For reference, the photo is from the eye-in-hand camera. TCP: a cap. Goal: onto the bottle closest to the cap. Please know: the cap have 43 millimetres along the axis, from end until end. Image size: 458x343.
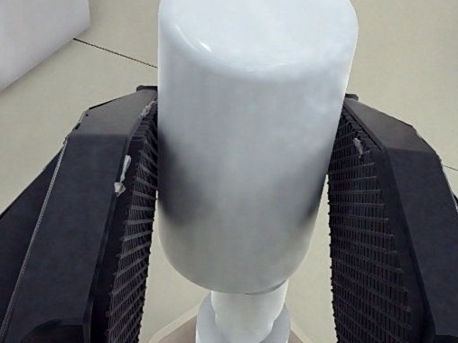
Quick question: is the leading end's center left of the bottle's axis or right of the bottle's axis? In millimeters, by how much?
3.7 mm left

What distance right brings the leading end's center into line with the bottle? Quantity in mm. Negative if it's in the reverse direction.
3.7

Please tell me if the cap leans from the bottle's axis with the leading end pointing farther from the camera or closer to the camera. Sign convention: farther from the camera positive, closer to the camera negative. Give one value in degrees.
-1

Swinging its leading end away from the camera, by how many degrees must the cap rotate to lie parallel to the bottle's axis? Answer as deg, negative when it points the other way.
1

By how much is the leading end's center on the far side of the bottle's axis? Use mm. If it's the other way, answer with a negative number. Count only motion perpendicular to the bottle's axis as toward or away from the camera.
-6.7
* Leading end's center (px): (235, 228)
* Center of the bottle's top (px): (253, 257)
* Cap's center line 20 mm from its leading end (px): (245, 139)
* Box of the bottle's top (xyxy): [213, 225, 292, 292]
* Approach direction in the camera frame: [-0.12, 0.69, 0.71]
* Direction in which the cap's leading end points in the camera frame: [-0.12, 0.71, 0.69]
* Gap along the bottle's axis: 17.6 mm
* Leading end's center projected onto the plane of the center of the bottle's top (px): (229, 287)
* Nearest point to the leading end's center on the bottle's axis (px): (262, 198)
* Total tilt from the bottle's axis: 1°
